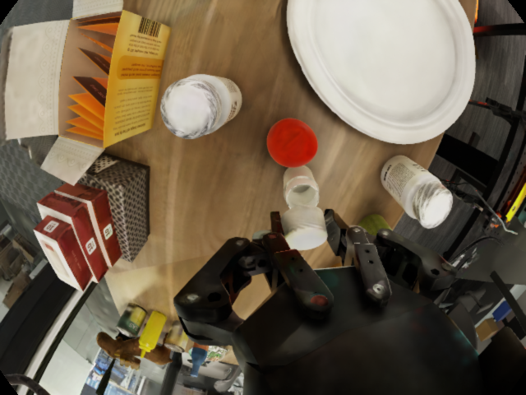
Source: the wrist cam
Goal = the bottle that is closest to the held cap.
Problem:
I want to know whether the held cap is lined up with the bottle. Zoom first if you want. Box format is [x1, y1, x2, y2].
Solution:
[250, 150, 350, 250]
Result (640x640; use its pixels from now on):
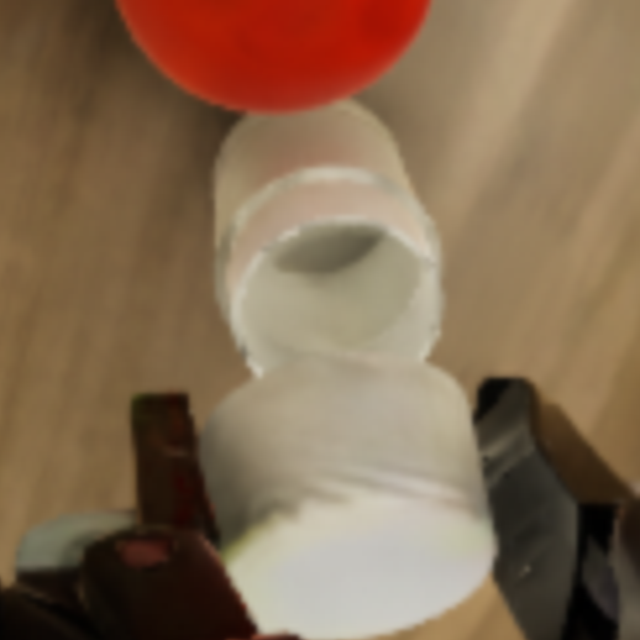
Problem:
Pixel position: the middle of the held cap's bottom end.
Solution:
[334, 436]
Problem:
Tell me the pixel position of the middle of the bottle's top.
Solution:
[338, 315]
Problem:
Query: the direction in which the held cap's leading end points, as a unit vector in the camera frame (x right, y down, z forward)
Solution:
[-0.03, -0.76, 0.64]
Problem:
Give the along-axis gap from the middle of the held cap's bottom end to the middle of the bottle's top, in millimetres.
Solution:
29 mm
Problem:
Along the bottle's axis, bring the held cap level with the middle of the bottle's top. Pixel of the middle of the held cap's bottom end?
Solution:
[315, 319]
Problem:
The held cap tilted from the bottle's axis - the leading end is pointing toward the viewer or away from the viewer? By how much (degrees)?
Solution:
Toward, 22°
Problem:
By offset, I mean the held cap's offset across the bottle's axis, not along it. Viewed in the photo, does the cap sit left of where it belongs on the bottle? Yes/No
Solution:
Yes
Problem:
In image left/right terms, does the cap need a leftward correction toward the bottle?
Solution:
No
